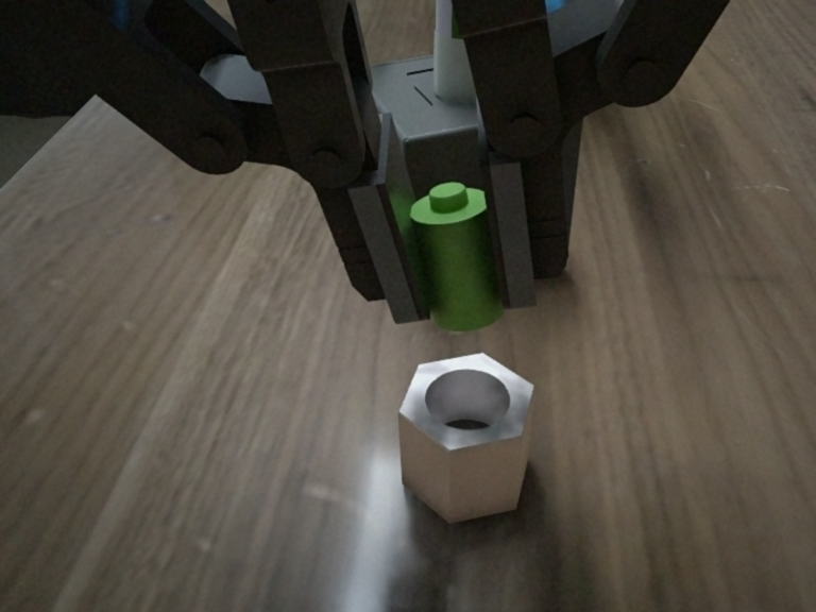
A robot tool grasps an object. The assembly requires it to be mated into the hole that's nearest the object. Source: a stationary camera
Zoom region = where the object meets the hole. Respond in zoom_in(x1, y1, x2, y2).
zoom_in(310, 90, 700, 480)
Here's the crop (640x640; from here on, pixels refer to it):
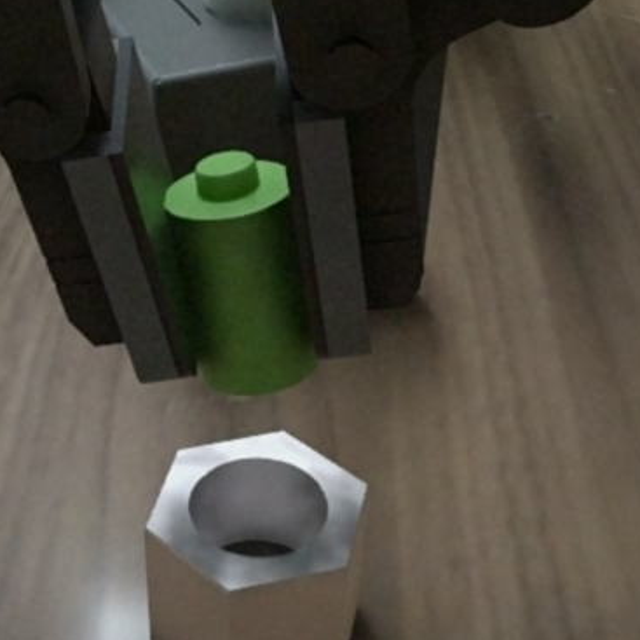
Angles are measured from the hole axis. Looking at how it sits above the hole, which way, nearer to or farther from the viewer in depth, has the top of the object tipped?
Away from the viewer
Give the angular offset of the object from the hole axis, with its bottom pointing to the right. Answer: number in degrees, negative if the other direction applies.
10
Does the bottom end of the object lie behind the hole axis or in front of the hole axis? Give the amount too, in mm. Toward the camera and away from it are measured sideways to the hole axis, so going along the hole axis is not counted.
Behind, 5.2 mm
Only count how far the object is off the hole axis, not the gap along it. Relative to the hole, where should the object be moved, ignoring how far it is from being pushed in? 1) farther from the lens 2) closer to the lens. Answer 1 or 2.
2
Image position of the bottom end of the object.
[259, 361]
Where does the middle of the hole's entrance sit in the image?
[258, 505]
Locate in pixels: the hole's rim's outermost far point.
[258, 457]
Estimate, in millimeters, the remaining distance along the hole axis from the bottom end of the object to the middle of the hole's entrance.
20.9 mm
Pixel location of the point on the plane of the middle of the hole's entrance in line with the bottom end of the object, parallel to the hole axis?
[257, 478]
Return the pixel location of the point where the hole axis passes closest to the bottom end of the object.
[260, 387]
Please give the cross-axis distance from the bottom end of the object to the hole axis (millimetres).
5.2 mm
